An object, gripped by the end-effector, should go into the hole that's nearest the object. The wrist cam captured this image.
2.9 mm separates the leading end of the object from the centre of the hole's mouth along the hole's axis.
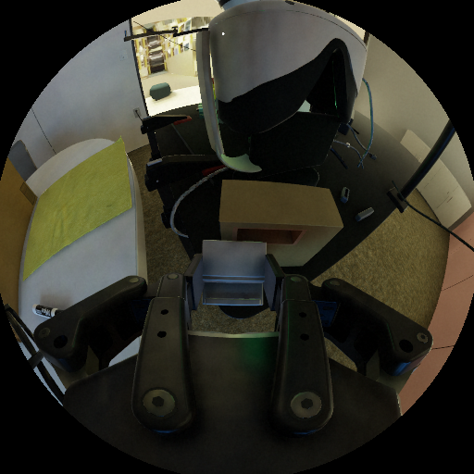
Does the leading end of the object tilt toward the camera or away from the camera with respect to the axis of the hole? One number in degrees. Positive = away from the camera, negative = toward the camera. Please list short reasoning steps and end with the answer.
If it were straight, the object would be seen about 64° from end-on
It's seen about 71° from end-on
Its rear end leans 71 - 64 = 7° away from the camera, so its leading end points toward the camera
Answer: -7

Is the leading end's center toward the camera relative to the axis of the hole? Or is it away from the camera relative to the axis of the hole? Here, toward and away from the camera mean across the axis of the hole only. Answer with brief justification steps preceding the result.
Leading end at (234, 245), hole at (268, 237)
Gap along the axis ≈ 2.9 mm
Pushed straight in, it lands at (234, 241)
Its miss has a component of 2.9 px away from the camera
Scale that way ≈ 0.66 px/mm
Offset = 2.9 / 0.66 = 4.4 mm
Answer: Away
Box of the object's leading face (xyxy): [202, 238, 266, 250]
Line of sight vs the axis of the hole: 62°
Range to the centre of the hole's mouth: 11.7 cm
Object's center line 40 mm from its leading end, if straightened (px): (233, 301)
